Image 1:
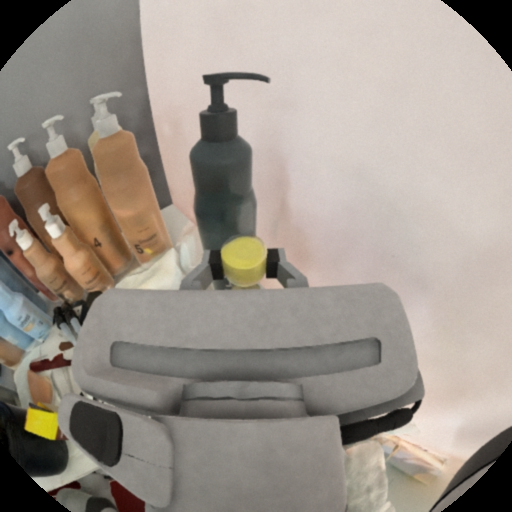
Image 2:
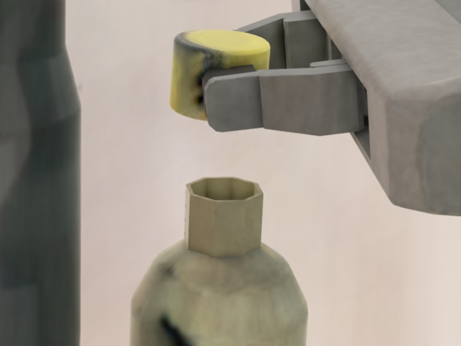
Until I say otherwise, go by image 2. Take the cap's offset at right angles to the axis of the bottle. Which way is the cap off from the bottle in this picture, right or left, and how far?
Left, 3.7 mm
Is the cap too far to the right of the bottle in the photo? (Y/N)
N
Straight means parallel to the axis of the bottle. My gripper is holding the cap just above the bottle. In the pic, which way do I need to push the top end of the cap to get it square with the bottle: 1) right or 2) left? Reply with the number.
2
